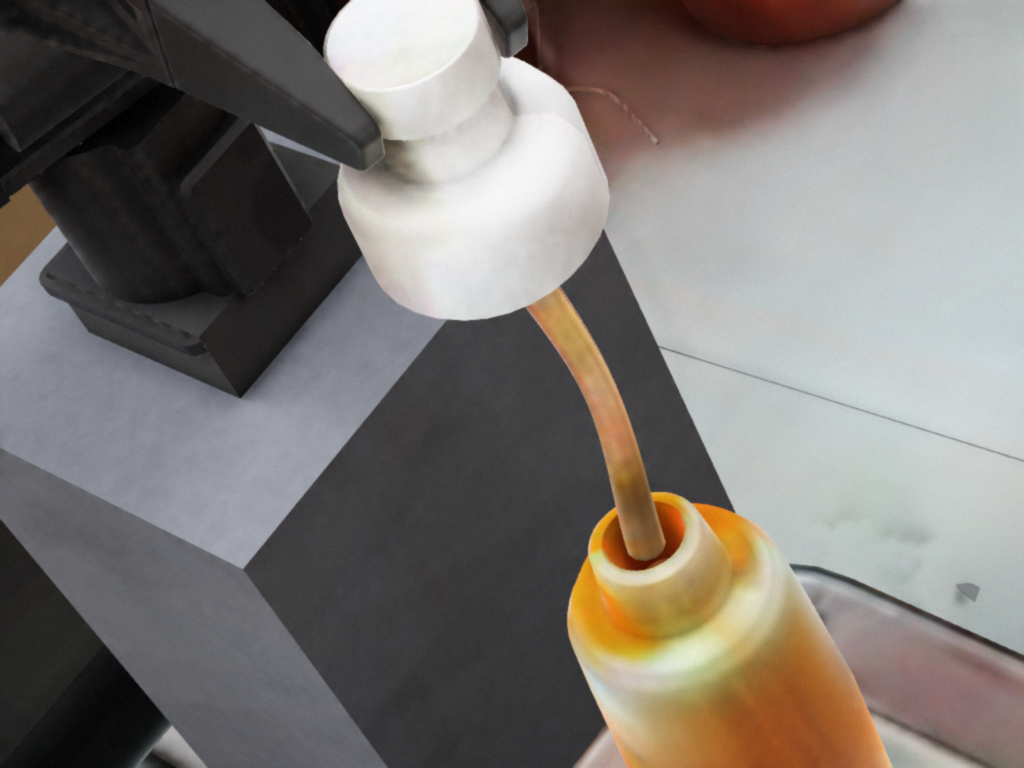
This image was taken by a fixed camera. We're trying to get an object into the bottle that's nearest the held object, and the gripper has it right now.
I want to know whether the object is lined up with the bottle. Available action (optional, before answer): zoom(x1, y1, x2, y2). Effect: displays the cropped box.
zoom(550, 430, 730, 610)
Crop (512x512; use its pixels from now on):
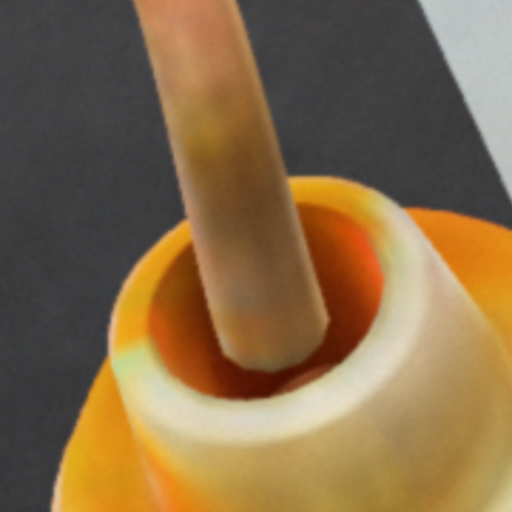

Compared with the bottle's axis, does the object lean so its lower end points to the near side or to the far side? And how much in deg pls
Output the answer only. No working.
4° to the far side

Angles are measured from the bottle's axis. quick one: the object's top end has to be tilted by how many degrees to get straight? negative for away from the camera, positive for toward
-4°

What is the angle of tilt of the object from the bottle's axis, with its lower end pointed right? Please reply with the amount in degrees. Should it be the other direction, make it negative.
-2

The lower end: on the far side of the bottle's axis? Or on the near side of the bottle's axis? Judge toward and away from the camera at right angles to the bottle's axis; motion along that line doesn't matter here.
near side

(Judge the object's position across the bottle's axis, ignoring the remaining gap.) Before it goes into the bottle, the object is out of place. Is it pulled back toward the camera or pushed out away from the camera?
Pulled back
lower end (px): (276, 333)
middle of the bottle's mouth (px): (267, 303)
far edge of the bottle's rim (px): (224, 222)
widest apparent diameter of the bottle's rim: 239 px
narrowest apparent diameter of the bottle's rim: 180 px
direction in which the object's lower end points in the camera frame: [0.28, 0.59, 0.76]
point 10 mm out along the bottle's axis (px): (217, 208)

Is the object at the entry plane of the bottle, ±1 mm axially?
yes
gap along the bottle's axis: 0.2 mm
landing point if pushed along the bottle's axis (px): (277, 334)
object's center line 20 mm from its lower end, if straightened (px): (176, 139)
